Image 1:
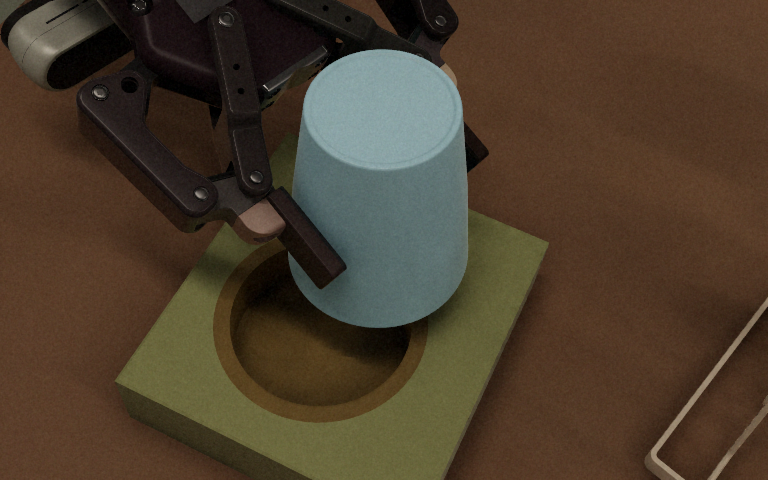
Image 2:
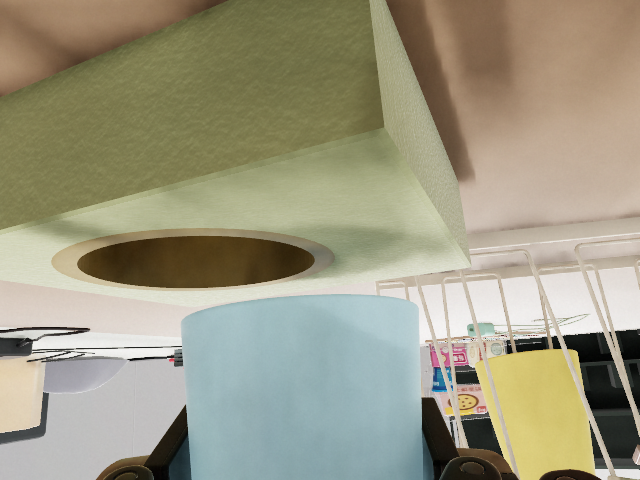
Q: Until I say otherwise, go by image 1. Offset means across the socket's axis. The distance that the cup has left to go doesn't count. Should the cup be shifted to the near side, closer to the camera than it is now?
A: Yes

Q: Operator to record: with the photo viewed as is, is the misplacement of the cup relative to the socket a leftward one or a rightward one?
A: Rightward

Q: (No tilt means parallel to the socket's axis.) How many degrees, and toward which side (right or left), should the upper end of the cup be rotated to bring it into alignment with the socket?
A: 2° to the right

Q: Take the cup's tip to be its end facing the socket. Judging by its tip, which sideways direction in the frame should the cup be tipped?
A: Left

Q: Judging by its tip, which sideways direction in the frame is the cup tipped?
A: Right

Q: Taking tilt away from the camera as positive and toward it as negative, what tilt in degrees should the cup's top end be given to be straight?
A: -2°

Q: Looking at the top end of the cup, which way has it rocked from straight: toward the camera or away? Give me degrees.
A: Away from the camera, 2°
